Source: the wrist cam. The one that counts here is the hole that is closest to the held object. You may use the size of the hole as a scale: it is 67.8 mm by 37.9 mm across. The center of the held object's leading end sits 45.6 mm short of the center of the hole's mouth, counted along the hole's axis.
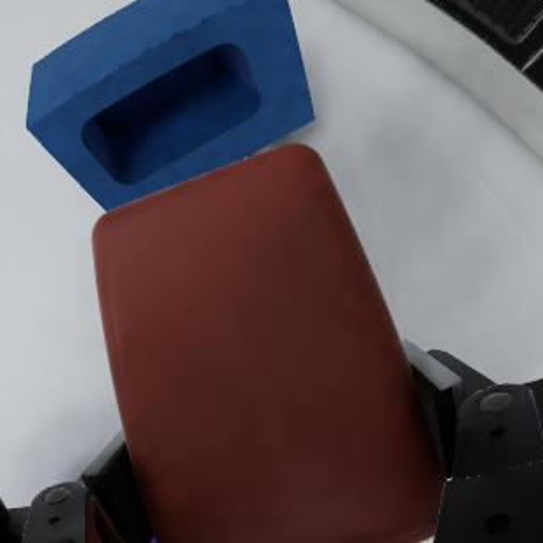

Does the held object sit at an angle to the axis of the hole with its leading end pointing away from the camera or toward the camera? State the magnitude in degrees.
10 degrees toward

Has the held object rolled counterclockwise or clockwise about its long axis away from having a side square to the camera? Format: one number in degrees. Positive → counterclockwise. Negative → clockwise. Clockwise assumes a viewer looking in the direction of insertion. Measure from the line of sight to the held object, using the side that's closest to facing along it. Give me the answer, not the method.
10

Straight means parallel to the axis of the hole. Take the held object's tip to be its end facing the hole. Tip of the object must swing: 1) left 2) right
1

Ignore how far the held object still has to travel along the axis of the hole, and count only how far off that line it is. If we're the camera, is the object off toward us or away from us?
toward us

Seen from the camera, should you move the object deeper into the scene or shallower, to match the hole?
Deeper
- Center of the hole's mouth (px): [174, 117]
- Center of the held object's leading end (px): [207, 197]
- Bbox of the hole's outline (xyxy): [71, 35, 264, 191]
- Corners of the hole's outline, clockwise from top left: [71, 130], [238, 35], [264, 110], [123, 191]
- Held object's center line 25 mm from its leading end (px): [230, 278]
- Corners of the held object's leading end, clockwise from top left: [94, 211], [299, 134], [306, 186], [139, 246]
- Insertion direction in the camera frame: [-0.41, -0.68, 0.60]
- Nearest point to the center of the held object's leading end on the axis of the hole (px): [218, 198]
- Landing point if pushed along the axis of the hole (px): [166, 116]
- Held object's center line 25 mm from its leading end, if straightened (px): [243, 265]
